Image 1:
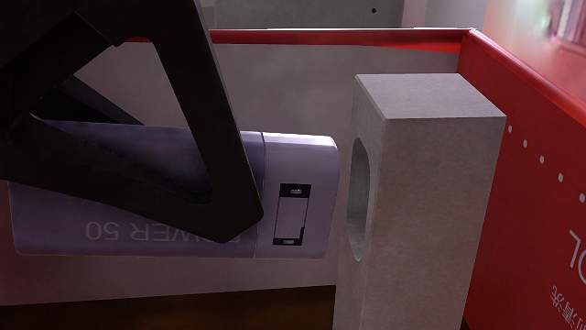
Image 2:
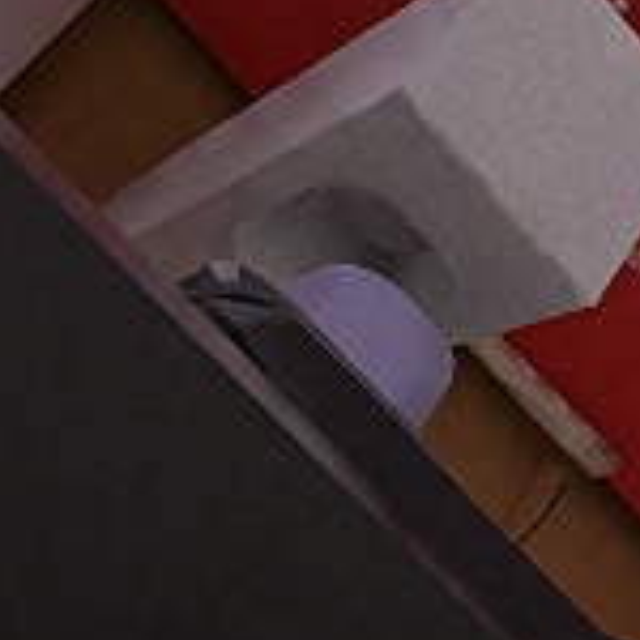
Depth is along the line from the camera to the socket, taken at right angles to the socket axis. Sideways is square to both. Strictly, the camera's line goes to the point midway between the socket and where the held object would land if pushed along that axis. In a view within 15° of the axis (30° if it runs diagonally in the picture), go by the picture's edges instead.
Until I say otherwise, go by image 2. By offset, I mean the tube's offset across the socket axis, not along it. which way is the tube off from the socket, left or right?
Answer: right
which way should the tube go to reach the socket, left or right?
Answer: left
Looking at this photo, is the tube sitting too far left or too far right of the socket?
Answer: It's sitting too far right.
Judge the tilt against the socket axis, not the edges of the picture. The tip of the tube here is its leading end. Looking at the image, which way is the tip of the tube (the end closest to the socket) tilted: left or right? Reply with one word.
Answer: left
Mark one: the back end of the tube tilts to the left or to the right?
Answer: right
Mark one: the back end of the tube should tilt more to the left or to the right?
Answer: left
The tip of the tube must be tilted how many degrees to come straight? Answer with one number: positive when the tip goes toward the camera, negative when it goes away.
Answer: +5°
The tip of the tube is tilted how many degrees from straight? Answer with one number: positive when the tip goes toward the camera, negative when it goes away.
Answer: -5°
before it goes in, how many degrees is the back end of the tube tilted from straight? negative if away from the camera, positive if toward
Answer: +5°
